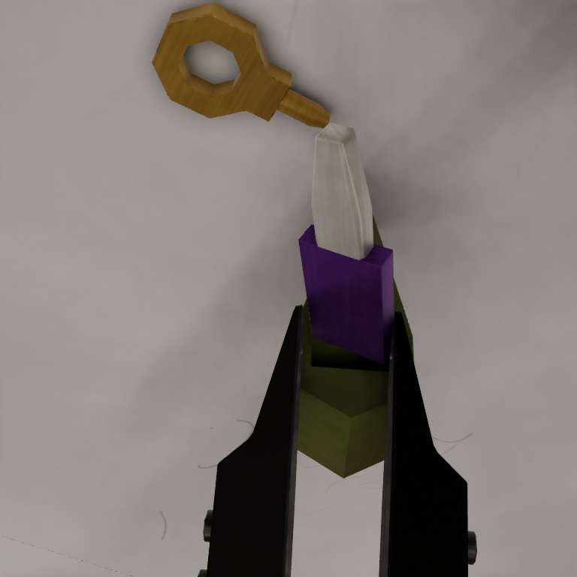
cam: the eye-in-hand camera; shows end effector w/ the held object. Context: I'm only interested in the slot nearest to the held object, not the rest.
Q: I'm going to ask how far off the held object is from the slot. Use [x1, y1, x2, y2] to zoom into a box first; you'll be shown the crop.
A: [190, 140, 530, 480]
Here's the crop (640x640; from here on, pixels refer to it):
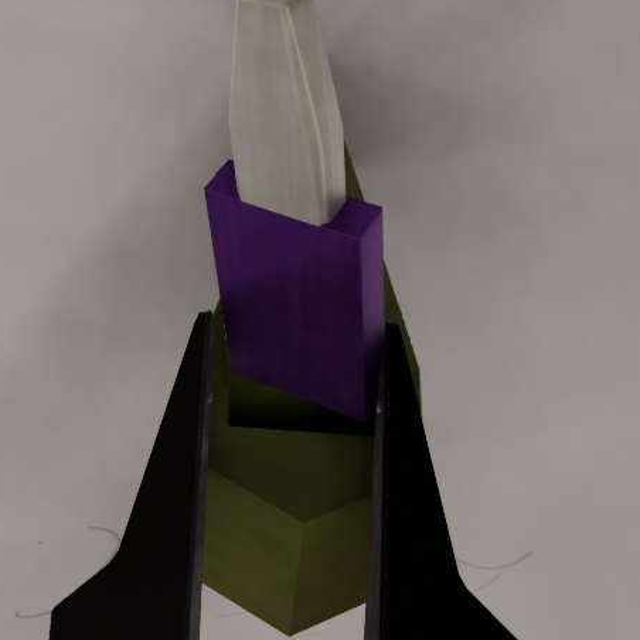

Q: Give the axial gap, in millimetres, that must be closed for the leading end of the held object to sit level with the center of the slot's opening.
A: 5.6 mm

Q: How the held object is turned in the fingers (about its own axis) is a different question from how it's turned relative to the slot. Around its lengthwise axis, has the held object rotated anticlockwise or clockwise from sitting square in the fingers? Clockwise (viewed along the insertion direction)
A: clockwise

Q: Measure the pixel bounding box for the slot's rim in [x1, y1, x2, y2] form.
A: [226, 384, 386, 437]

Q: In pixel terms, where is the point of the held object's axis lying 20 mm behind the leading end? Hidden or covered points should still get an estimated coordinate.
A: (296, 254)

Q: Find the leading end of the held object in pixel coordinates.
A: (306, 381)

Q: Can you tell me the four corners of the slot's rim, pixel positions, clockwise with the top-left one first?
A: (229, 384), (385, 394), (386, 437), (226, 426)

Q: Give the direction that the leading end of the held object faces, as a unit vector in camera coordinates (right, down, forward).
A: [0.12, 0.69, 0.72]

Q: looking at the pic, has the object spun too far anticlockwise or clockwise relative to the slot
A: clockwise

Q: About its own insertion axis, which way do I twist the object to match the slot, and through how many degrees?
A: Counterclockwise, through 27 degrees.

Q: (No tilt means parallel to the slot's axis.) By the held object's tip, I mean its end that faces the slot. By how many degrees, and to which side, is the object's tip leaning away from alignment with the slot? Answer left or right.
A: 7 degrees, right

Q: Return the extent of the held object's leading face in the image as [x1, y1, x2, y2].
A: [229, 340, 386, 424]

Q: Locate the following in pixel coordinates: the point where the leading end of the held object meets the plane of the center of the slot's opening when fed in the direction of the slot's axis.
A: (303, 411)
